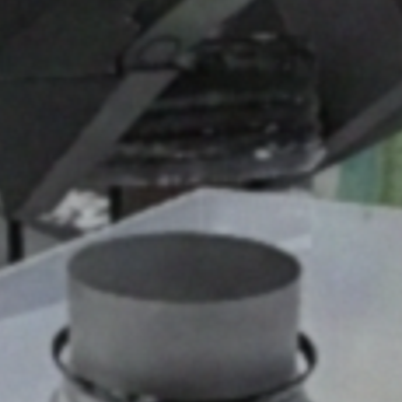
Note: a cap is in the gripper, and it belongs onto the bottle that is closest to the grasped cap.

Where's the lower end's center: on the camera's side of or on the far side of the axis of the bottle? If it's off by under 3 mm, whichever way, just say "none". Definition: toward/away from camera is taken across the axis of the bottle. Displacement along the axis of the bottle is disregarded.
none
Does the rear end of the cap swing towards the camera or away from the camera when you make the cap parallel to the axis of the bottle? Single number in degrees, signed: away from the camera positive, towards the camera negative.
-9
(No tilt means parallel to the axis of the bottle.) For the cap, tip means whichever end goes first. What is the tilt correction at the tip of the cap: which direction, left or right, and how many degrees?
Left, 3°
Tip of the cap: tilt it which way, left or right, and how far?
3° to the left
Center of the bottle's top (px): (181, 262)
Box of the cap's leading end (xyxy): [48, 164, 322, 186]
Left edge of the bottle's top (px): (66, 261)
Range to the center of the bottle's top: 13.3 cm
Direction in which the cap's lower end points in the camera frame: [0.07, 0.99, 0.09]
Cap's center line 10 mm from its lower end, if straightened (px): (180, 105)
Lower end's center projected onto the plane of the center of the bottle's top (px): (180, 262)
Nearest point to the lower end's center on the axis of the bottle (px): (181, 174)
